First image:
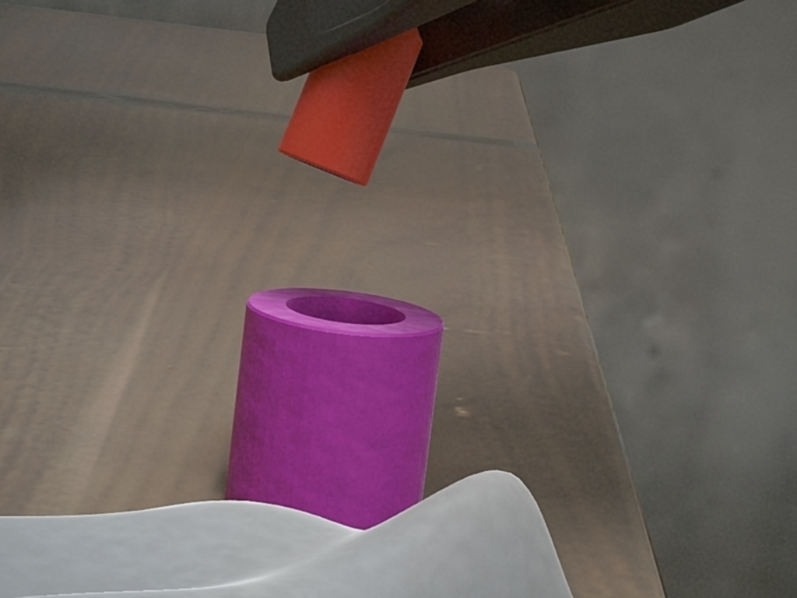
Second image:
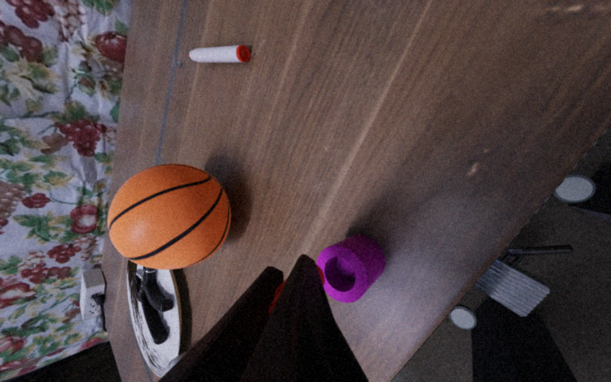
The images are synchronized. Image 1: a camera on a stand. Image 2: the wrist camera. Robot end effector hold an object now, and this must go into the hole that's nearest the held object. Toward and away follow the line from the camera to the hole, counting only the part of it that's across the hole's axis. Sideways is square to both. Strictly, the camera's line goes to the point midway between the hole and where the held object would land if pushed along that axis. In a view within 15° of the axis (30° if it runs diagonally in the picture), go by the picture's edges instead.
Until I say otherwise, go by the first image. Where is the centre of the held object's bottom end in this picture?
(321, 169)
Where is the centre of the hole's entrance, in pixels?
(345, 310)
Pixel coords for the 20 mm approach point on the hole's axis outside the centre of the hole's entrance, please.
(358, 206)
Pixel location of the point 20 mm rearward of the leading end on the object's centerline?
(361, 70)
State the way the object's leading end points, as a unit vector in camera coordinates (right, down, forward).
[-0.38, 0.93, 0.02]
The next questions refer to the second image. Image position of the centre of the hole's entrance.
(339, 274)
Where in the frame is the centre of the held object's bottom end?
(309, 277)
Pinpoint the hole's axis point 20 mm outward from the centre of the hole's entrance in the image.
(323, 285)
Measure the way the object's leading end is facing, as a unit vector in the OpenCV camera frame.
[0.31, -0.01, 0.95]
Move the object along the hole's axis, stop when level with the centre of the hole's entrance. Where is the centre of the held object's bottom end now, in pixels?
(331, 263)
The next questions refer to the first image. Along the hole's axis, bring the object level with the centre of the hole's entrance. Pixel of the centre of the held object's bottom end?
(306, 303)
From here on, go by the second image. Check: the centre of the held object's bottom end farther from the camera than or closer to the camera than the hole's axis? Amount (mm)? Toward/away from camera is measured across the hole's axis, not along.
Farther, 0.8 mm
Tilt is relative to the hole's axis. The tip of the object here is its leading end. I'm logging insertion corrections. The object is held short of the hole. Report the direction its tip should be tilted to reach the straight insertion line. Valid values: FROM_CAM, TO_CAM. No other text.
TO_CAM
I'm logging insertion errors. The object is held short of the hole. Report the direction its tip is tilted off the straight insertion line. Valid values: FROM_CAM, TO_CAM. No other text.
FROM_CAM
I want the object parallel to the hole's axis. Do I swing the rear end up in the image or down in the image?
Up
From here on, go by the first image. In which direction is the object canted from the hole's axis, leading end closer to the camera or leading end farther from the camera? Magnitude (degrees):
Closer, 10 degrees
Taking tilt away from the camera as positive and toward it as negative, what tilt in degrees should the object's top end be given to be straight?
-10°
